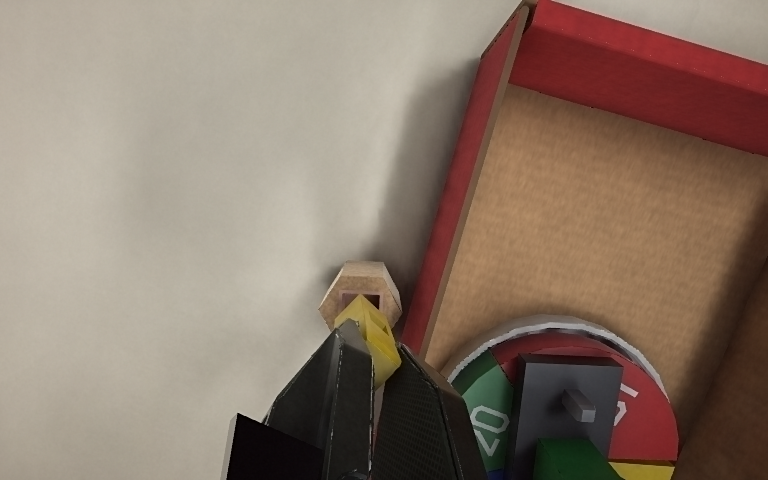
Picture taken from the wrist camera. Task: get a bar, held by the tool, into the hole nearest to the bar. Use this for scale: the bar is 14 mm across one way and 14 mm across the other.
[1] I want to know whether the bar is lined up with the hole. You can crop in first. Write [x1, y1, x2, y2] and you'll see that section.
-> [300, 260, 400, 360]
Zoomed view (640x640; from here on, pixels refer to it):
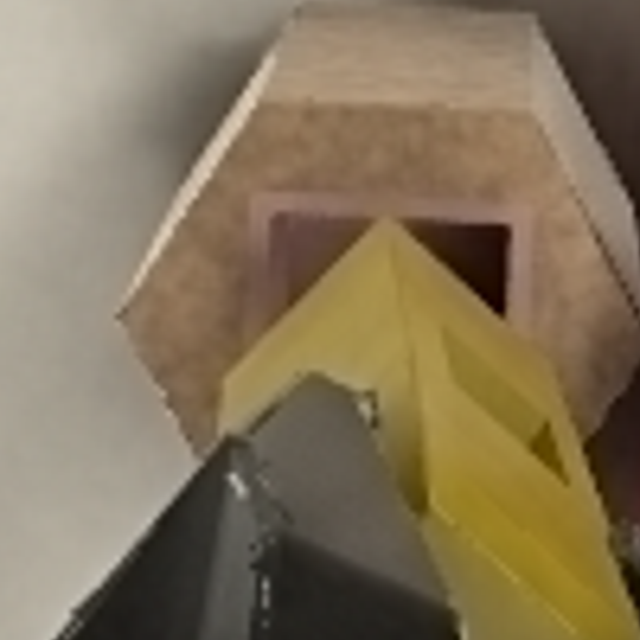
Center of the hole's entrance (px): (386, 333)
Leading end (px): (387, 373)
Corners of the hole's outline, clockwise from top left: (270, 212), (512, 223), (500, 452), (262, 441)
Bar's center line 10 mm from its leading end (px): (397, 437)
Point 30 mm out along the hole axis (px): (350, 559)
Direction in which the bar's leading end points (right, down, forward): [-0.12, -0.12, 0.99]
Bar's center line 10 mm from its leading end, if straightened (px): (377, 443)
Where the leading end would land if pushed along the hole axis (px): (393, 336)
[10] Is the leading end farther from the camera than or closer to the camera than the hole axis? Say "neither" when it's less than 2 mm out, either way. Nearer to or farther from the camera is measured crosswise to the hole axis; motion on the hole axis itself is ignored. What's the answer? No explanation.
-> neither
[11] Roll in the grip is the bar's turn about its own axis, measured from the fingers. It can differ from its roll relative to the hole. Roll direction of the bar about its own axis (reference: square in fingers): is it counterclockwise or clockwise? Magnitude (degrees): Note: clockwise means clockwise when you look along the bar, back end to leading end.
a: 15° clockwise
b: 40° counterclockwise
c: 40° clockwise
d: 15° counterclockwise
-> a
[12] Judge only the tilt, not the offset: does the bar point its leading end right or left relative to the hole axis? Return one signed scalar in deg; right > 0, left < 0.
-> -6
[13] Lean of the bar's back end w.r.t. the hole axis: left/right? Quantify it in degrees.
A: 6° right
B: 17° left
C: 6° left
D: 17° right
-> A
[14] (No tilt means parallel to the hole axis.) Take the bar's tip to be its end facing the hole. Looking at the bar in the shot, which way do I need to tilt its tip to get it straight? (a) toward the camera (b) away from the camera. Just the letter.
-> a
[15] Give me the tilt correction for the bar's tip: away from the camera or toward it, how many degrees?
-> Toward the camera, 3°
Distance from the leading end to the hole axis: 0.5 mm
